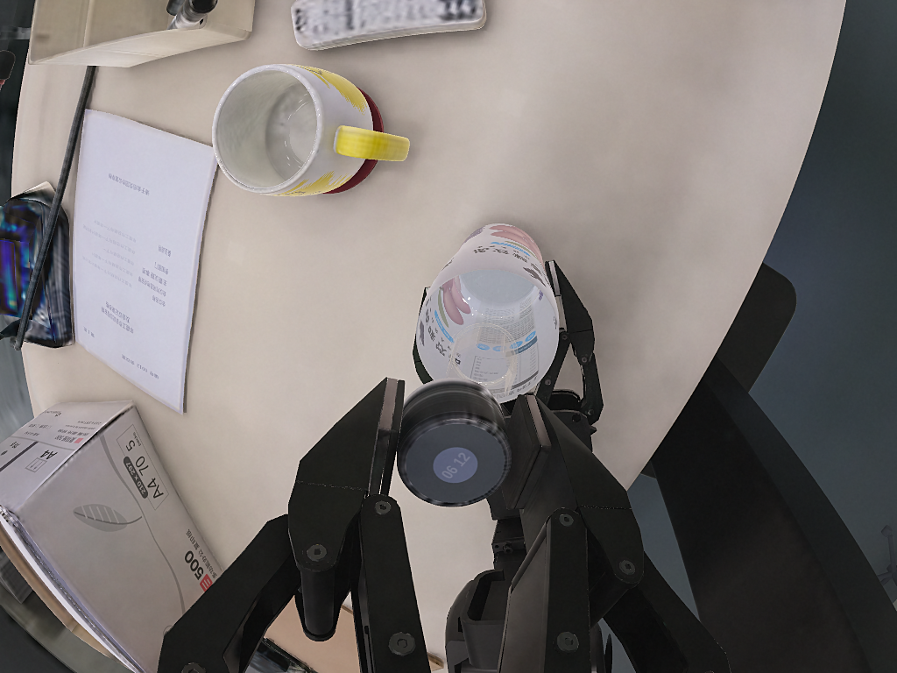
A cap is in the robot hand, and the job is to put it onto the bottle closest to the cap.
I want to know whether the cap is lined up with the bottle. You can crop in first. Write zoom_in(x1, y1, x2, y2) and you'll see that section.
zoom_in(350, 310, 580, 540)
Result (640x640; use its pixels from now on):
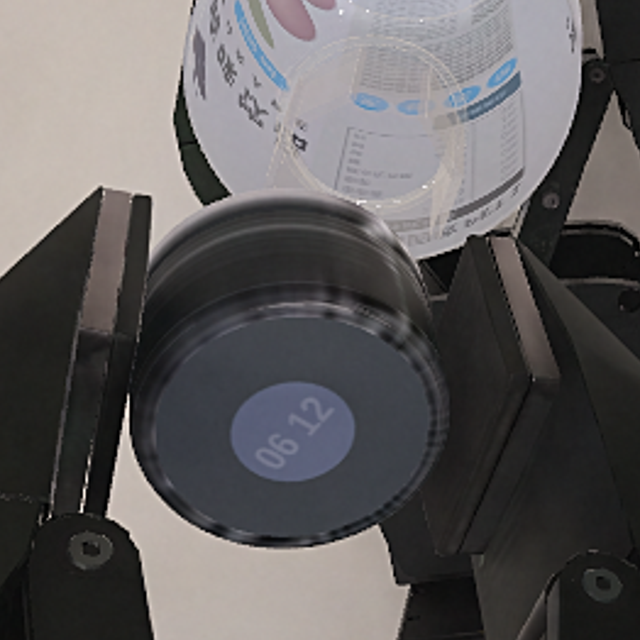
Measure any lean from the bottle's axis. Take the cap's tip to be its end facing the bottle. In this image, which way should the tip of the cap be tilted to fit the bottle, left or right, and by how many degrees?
Right, 12 degrees
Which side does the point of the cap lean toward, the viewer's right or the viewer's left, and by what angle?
The viewer's left, 12°
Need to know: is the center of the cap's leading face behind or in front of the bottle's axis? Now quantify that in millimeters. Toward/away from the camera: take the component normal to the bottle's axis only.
1 mm in front
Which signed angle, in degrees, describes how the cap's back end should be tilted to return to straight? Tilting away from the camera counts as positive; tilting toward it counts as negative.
+5°
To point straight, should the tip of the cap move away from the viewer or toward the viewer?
toward
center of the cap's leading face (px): [278, 322]
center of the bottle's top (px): [362, 184]
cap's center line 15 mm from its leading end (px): [289, 402]
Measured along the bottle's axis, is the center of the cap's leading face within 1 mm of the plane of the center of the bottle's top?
no
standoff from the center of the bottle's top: 36 mm
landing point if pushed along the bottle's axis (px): [319, 170]
